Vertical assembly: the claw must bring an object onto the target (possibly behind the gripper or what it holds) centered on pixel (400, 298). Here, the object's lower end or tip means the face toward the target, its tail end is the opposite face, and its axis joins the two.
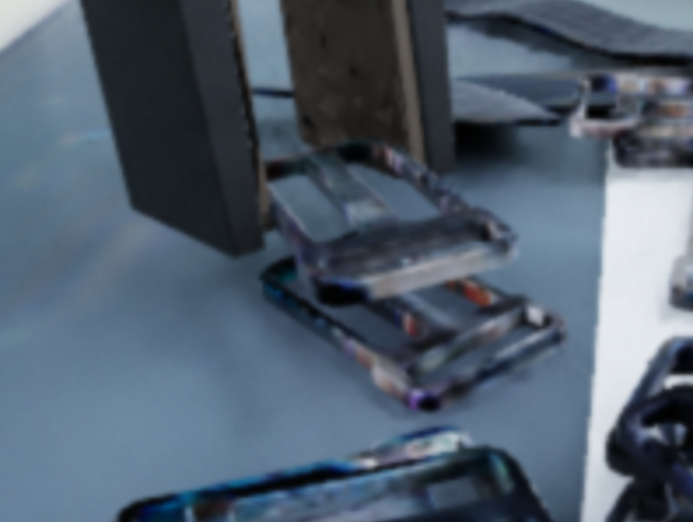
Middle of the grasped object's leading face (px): (365, 219)
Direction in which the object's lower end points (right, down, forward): [0.12, 0.94, 0.32]
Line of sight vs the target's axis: 60 degrees
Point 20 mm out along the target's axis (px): (389, 136)
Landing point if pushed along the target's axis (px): (370, 300)
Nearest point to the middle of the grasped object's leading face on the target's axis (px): (395, 216)
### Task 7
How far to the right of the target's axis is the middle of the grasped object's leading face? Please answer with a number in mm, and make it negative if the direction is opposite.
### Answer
-3.4
